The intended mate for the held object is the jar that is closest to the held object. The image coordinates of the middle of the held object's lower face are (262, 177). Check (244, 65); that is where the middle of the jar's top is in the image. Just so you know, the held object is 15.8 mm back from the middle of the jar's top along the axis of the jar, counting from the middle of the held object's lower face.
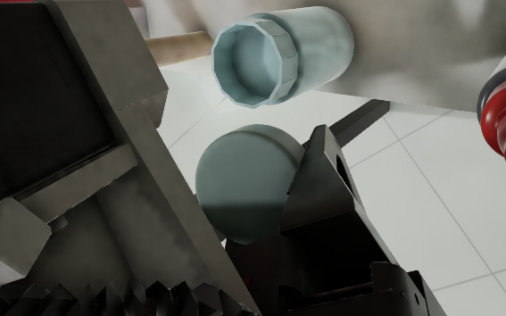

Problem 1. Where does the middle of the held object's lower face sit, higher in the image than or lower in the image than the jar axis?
Lower
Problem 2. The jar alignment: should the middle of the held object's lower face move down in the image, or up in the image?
Up
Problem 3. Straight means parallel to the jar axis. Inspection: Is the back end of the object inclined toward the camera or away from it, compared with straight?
The back end is inclined 16° toward the camera.
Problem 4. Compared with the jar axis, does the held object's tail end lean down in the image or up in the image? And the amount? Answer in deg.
0°
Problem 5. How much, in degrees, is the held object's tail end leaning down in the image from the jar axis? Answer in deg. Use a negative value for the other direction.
0
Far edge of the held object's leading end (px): (218, 194)
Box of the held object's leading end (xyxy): [213, 123, 316, 229]
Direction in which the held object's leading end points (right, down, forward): [0.34, -0.16, 0.93]
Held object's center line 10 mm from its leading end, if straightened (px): (247, 187)
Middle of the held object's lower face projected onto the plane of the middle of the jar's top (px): (283, 163)
